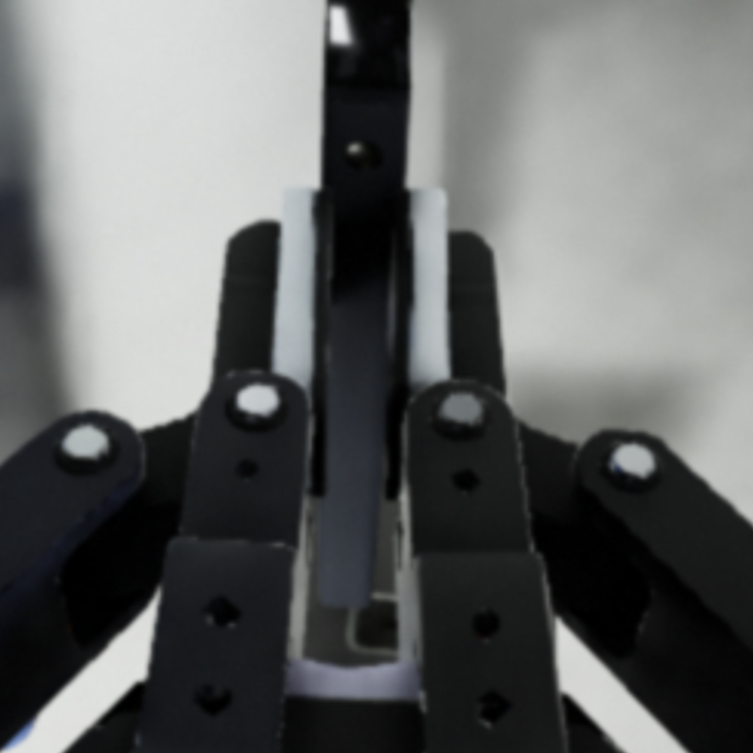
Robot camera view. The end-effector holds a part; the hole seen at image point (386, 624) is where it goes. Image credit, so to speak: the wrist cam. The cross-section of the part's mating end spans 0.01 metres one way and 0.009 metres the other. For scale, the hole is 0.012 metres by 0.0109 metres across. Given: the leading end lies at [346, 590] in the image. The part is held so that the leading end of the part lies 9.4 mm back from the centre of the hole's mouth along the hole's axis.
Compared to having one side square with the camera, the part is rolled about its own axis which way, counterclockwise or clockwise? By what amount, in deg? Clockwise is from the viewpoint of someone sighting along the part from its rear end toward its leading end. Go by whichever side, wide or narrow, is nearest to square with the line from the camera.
3° clockwise
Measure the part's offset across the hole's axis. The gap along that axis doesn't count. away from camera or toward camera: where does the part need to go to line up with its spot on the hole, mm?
toward camera, 1.3 mm
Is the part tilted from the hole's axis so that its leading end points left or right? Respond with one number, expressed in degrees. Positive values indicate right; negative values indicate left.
0
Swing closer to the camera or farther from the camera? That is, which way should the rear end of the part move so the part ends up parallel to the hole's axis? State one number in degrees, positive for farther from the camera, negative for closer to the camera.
-4
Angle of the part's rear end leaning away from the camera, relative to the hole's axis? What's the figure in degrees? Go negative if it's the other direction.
4
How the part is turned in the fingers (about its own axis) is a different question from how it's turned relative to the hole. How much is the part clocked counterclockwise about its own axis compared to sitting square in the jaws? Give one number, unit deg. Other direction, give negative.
-3
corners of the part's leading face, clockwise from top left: [321, 569], [373, 573], [370, 611], [317, 606]
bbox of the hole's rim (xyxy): [352, 597, 419, 651]
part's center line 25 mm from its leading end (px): [349, 506]
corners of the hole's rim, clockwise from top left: [357, 597], [419, 602], [415, 651], [352, 646]
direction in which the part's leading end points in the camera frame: [-0.03, 0.73, 0.68]
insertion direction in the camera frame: [-0.03, 0.68, 0.73]
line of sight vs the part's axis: 35°
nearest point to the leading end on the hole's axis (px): [388, 599]
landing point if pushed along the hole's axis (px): [344, 615]
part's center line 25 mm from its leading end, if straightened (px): [349, 514]
